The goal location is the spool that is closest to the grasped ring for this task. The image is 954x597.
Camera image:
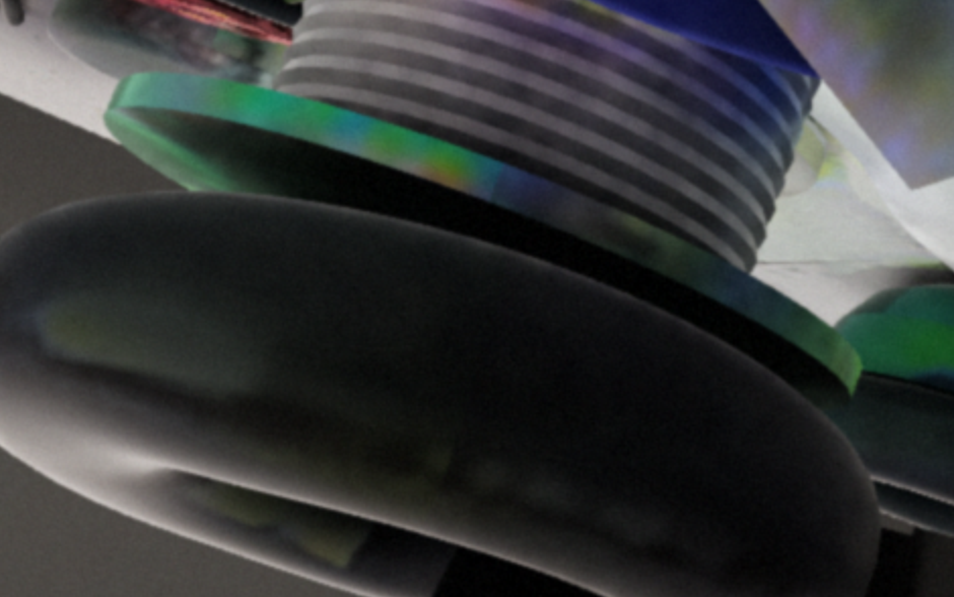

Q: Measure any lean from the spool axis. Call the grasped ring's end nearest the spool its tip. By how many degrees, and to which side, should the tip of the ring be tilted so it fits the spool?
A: 4° to the right
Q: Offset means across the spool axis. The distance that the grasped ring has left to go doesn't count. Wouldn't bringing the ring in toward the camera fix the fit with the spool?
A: Yes
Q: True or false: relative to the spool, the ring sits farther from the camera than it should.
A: True
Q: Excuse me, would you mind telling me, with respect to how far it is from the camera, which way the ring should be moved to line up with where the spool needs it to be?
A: Nearer the camera
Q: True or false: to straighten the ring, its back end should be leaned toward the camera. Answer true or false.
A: false
